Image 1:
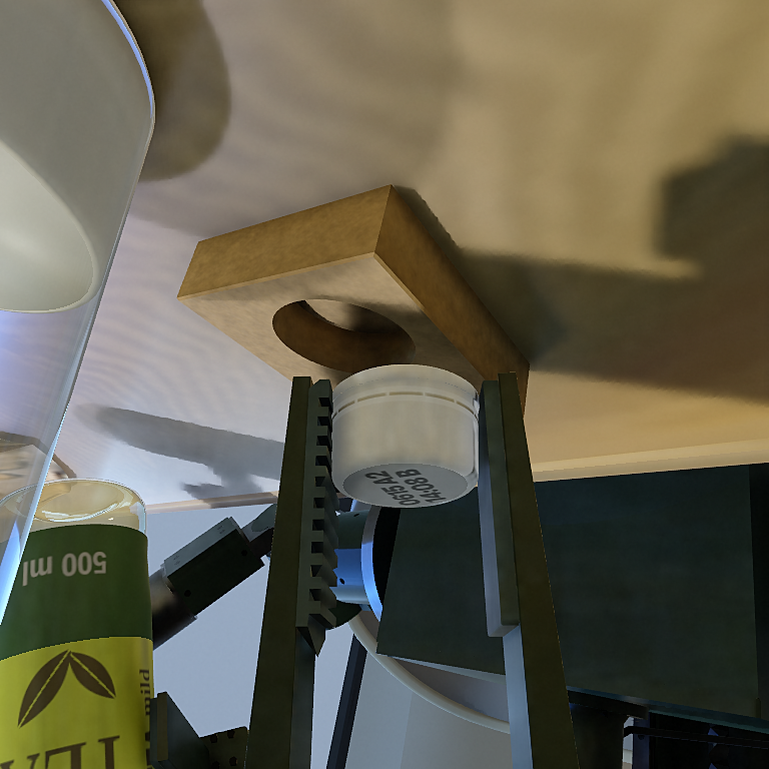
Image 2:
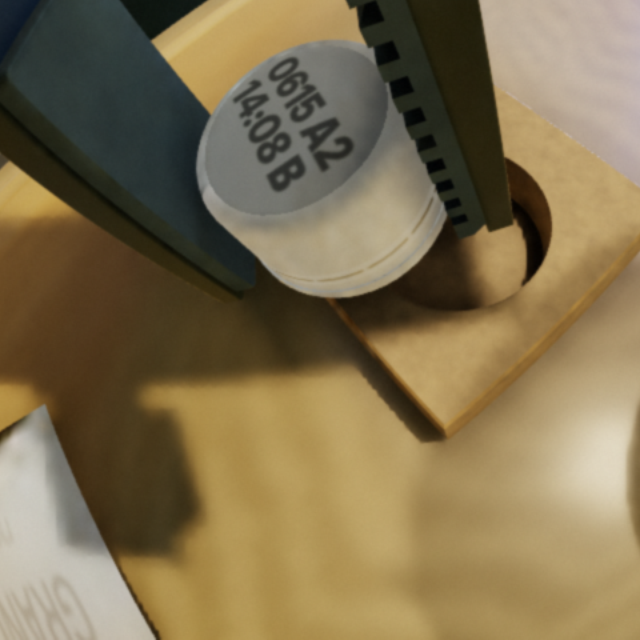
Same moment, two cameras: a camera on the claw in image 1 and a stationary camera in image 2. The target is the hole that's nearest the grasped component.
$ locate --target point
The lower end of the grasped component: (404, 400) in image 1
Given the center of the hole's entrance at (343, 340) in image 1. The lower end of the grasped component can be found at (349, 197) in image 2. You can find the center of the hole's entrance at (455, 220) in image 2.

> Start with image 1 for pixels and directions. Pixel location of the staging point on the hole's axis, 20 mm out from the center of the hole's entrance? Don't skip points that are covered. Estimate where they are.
(323, 421)

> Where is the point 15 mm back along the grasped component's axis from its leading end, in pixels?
(404, 465)

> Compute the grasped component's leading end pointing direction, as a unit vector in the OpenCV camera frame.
[0.01, -0.87, 0.49]

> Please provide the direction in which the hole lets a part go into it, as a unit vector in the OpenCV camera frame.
[0.19, -0.89, 0.41]

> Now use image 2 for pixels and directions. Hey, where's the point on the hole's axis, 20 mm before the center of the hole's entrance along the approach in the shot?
(451, 145)

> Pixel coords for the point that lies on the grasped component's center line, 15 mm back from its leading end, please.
(306, 142)

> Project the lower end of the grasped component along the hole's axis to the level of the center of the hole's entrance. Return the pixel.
(362, 236)

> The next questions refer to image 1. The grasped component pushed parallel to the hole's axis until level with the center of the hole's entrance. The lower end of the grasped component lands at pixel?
(413, 351)

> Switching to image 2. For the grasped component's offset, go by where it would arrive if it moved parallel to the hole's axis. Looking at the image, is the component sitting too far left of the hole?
Yes

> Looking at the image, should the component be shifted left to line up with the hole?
No

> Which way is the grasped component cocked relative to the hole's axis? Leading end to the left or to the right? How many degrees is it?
right, 11°

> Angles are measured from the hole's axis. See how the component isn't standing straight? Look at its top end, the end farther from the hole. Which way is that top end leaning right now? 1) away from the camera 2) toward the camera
2
